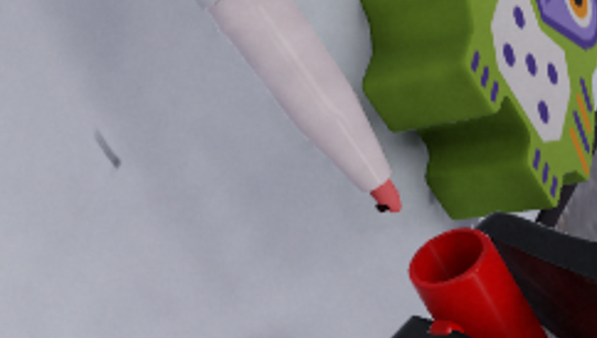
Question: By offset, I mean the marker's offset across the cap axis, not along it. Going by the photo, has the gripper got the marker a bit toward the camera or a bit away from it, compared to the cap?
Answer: A bit away from the camera, 1.4 mm.

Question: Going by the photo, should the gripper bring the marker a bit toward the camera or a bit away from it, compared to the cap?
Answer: A bit toward the camera, 1.4 mm.

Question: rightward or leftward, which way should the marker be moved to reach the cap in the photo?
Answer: rightward

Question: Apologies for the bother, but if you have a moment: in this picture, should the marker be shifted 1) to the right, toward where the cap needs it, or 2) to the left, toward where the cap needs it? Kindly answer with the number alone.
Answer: 1

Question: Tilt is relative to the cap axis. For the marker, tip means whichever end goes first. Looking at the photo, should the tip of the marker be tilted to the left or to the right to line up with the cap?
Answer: To the left.

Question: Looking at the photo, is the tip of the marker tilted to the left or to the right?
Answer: To the right.

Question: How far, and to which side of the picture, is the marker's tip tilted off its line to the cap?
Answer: 5° to the right

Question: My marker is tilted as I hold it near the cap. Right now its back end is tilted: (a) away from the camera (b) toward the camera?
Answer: a
